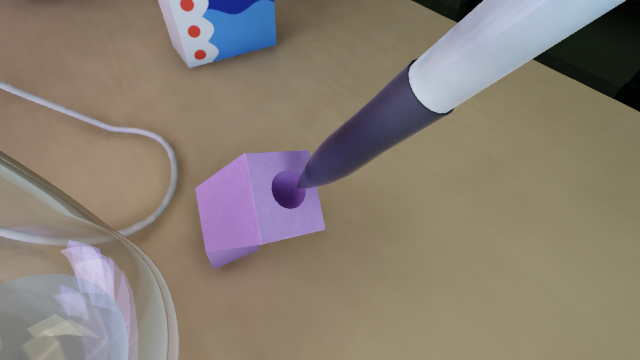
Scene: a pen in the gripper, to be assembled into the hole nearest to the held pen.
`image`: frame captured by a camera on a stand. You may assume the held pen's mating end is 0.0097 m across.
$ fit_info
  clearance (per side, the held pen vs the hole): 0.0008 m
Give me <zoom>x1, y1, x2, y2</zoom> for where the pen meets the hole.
<zoom>230, 90, 380, 240</zoom>
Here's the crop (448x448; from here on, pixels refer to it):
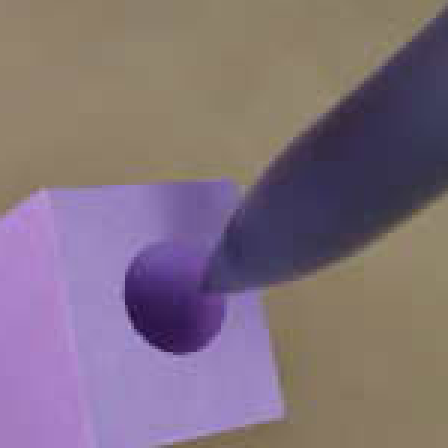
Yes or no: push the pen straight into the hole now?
No. Tilt the pen's rear end 8° down in the image and 5° away from the camera, pivoting on its leading end. Then guide it straight in.
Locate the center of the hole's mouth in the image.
(176, 296)
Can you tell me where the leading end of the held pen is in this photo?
(206, 287)
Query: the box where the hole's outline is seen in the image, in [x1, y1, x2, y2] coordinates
[124, 240, 225, 354]
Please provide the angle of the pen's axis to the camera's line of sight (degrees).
30°
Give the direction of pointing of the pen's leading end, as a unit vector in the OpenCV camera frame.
[-0.45, 0.31, 0.84]
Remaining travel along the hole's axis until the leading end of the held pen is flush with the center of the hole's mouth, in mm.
6.2 mm
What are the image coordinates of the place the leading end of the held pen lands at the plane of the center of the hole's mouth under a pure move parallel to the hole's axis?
(173, 299)
